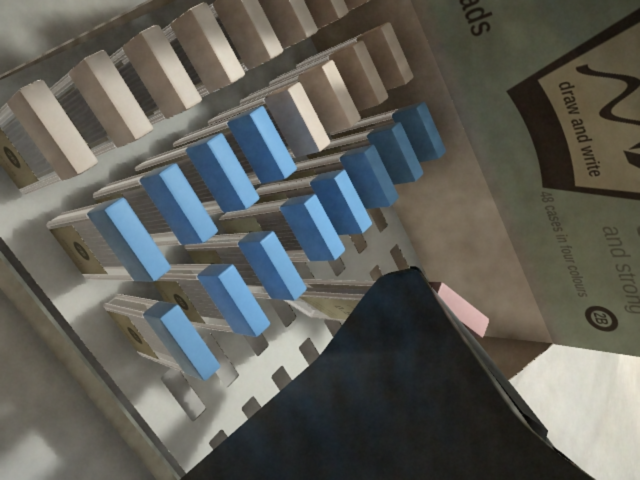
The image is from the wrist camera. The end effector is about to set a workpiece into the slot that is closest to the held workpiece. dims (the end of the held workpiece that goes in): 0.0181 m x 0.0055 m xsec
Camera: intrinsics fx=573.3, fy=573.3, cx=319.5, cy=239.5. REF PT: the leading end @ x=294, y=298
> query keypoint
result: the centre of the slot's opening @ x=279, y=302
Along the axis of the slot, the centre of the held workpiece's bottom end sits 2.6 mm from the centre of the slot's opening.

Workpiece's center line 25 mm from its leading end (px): x=338, y=301
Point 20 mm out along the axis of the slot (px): x=317, y=305
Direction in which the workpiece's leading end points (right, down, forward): [-0.56, 0.05, 0.83]
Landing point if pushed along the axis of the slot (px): x=289, y=298
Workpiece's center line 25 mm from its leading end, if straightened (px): x=345, y=301
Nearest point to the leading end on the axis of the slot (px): x=283, y=302
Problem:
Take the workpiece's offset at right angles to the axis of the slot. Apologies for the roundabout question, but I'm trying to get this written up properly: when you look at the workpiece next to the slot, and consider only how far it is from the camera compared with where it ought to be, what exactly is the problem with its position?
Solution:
It's too far from the camera
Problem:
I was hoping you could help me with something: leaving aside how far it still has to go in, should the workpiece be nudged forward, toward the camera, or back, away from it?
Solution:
forward
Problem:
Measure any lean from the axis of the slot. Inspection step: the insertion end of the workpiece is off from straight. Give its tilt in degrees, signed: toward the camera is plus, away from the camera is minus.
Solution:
-6°
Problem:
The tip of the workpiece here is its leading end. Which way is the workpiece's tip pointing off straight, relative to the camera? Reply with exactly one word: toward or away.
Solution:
away
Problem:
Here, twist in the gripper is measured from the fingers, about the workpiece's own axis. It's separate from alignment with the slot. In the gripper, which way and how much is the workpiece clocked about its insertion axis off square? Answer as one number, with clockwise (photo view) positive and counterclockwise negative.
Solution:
-12°
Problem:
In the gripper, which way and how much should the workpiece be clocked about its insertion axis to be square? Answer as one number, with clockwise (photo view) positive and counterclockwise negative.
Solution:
12°
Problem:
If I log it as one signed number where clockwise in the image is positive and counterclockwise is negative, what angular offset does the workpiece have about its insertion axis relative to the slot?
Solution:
-23°
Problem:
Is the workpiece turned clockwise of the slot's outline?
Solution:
No.
